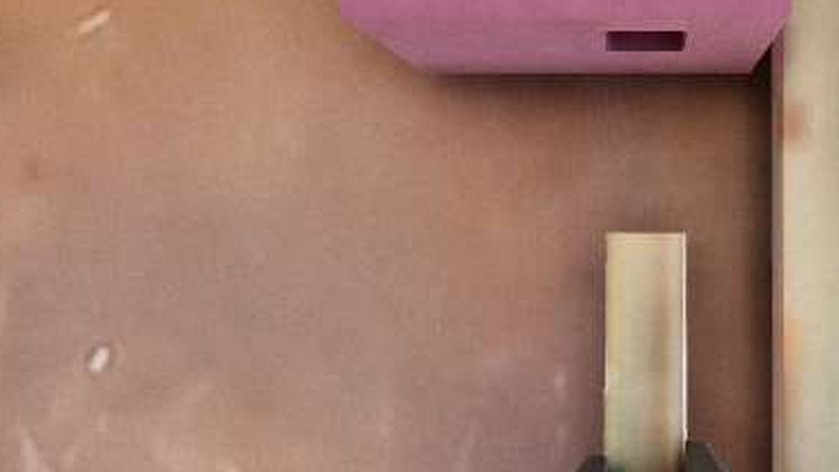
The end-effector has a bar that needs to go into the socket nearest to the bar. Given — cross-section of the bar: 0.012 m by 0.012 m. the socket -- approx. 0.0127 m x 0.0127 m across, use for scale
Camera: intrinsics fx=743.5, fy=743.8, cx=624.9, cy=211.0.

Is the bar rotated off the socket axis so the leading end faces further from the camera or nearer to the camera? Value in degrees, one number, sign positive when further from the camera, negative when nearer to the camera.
8
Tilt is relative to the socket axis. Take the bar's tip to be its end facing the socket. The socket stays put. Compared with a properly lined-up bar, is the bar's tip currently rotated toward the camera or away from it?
The tip is rotated 8° away from the camera.
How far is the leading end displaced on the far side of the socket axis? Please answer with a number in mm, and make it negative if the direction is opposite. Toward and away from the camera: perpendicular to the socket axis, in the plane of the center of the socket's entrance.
2
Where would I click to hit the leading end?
x=647, y=237
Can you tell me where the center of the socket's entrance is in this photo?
x=644, y=41
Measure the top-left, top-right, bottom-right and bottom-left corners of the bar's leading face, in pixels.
x=606, y=232, x=687, y=233, x=684, y=242, x=611, y=241
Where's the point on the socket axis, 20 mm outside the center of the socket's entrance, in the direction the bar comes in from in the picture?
x=644, y=170
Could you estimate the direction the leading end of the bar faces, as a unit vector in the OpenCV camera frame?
[0.01, -0.99, 0.15]
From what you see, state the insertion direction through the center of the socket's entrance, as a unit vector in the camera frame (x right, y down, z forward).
[0.00, -1.00, 0.01]
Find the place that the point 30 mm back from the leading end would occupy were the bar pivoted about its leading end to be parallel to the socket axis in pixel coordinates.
x=646, y=429
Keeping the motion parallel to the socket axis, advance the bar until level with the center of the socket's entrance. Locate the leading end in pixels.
x=648, y=44
